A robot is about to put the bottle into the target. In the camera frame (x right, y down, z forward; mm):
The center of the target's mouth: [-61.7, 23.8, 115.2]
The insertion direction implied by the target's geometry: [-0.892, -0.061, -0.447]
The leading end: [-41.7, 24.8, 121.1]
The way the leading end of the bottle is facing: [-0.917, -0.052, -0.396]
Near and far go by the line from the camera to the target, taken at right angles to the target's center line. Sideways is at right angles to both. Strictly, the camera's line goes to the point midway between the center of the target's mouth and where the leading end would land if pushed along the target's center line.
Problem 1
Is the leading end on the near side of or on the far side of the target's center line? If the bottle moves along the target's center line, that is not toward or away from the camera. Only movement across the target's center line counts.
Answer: near side
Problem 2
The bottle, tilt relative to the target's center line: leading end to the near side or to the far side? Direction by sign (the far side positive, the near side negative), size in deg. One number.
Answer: 3
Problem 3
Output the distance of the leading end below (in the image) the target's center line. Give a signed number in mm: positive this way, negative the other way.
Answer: 0.4
